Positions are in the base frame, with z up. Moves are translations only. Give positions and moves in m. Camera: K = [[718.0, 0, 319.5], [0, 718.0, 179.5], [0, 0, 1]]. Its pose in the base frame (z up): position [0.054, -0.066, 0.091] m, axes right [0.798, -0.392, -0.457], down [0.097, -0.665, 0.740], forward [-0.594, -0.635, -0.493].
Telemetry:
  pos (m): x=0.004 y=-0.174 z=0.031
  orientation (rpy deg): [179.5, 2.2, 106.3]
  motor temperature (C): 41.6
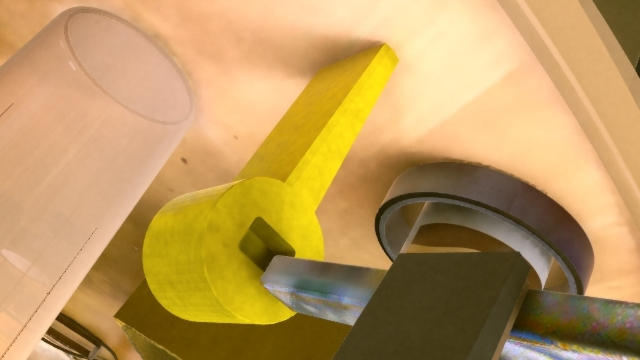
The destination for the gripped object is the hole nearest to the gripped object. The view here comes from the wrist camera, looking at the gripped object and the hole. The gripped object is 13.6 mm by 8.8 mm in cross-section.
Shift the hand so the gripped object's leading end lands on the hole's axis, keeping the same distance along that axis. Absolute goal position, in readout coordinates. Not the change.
x=0.002 y=-0.168 z=0.025

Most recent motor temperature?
41.6 C
